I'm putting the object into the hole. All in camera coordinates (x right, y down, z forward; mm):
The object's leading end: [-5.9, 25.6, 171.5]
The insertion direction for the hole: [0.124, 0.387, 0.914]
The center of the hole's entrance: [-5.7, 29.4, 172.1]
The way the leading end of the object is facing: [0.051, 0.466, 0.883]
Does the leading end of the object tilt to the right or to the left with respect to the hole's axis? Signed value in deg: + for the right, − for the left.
-4.1

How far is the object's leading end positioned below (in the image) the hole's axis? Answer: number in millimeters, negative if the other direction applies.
-3.3

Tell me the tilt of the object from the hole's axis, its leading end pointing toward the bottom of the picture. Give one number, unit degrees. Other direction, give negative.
+4.9
